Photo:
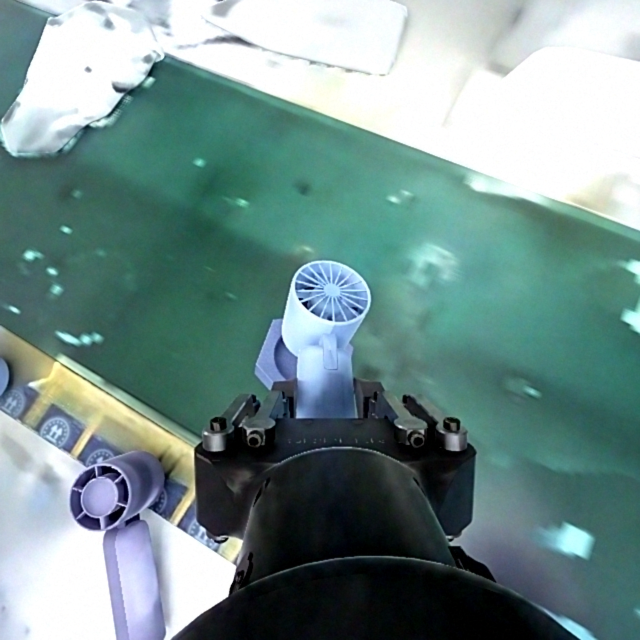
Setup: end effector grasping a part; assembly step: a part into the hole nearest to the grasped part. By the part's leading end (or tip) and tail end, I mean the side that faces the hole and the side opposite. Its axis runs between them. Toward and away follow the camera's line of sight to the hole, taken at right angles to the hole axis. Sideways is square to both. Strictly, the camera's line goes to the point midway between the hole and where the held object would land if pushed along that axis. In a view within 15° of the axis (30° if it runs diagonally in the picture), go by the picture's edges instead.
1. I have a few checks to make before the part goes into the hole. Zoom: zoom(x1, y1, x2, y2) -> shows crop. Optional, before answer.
zoom(220, 260, 390, 430)
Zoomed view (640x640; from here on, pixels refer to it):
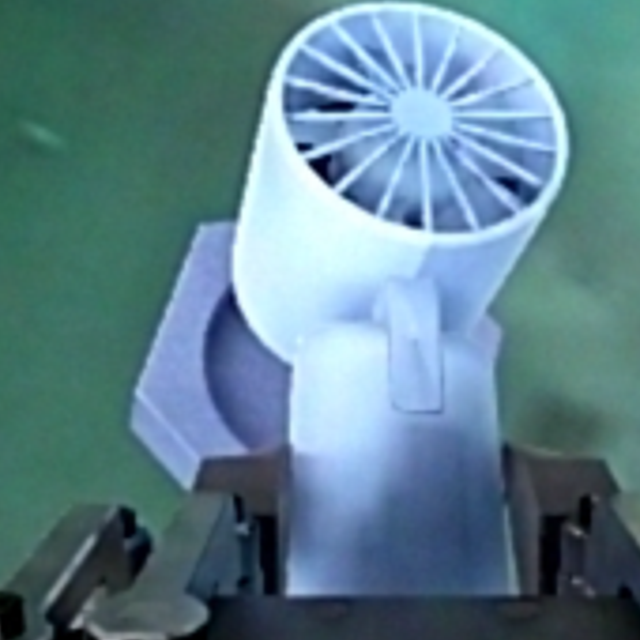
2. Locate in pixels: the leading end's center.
(355, 279)
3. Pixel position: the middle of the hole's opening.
(328, 358)
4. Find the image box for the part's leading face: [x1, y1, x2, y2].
[232, 178, 475, 390]
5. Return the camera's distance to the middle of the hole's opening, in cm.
30.7 cm
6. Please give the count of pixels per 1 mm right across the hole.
4.4
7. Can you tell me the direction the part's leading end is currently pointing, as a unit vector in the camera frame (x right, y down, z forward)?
[-0.23, 0.56, 0.80]
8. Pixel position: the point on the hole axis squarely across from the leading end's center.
(354, 305)
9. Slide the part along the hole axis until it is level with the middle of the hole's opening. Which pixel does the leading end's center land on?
(329, 335)
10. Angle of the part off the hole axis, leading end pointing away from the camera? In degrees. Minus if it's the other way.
-8
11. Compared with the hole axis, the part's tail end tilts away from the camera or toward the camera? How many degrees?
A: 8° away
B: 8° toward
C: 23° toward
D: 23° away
A
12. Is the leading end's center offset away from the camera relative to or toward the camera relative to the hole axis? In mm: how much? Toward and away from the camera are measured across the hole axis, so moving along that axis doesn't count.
away, 5 mm
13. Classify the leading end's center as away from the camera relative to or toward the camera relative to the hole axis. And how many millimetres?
away, 5 mm
